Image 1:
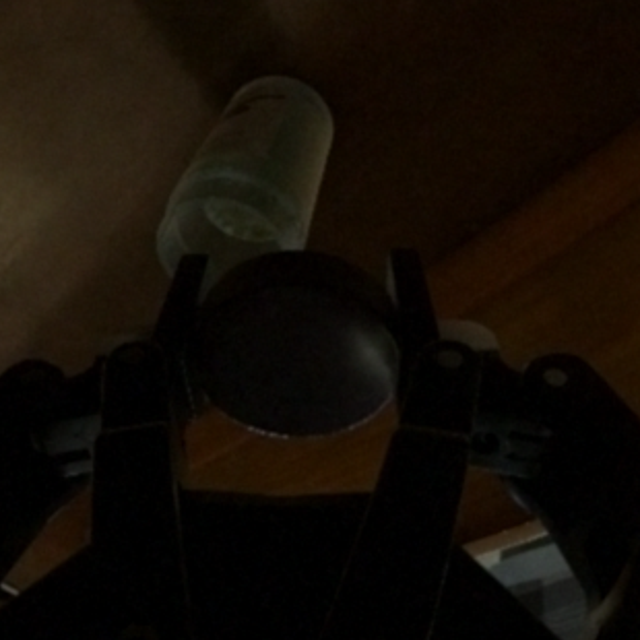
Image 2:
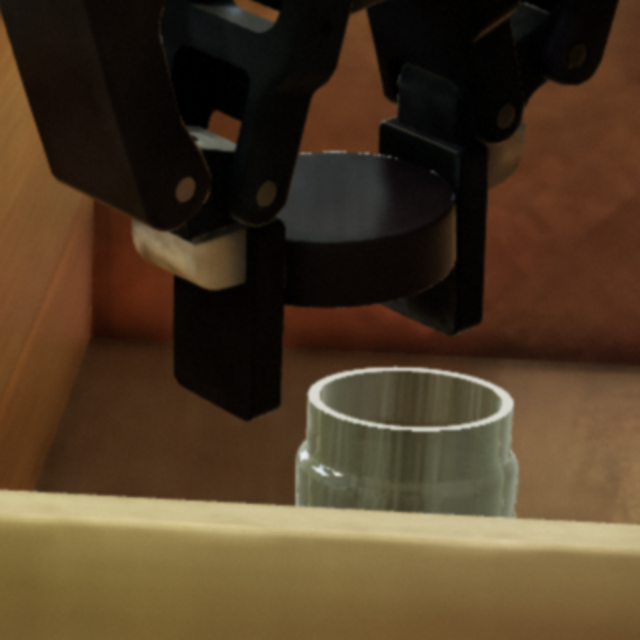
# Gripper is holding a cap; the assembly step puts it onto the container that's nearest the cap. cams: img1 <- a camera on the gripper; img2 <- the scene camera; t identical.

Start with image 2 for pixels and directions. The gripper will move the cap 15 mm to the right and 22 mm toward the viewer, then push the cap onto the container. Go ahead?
No. That move goes the wrong way. Tilt the cap's back end 2.6° to the right and 7.5° away from the viewer, pivoting on its leading end. Move the cap 15 mm to the right and 22 mm away from the viewer. Then push it straight on.
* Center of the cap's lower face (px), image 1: (298, 333)
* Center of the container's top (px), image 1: (222, 257)
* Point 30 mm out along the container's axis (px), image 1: (191, 333)
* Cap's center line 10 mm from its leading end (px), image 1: (296, 364)
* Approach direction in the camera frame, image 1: [0.21, -0.63, 0.75]
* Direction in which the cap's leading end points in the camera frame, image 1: [0.09, -0.58, 0.81]
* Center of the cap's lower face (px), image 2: (331, 258)
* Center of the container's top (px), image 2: (410, 397)
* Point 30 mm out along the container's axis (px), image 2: (417, 242)
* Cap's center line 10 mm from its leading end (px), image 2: (331, 206)
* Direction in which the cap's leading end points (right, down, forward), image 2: [0.01, 0.91, 0.42]
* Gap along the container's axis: 33 mm
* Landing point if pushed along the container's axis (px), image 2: (325, 432)
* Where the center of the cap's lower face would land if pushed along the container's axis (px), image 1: (318, 245)
